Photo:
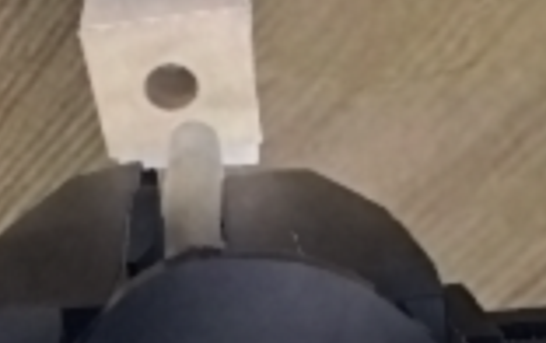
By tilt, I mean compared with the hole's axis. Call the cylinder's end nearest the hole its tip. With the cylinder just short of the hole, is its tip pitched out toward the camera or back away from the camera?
Back away from the camera
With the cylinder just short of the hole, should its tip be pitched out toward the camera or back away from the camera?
Out toward the camera
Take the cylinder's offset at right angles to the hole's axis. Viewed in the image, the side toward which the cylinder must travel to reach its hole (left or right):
Left
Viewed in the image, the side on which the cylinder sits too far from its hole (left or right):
Right
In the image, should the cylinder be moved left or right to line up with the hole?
Left
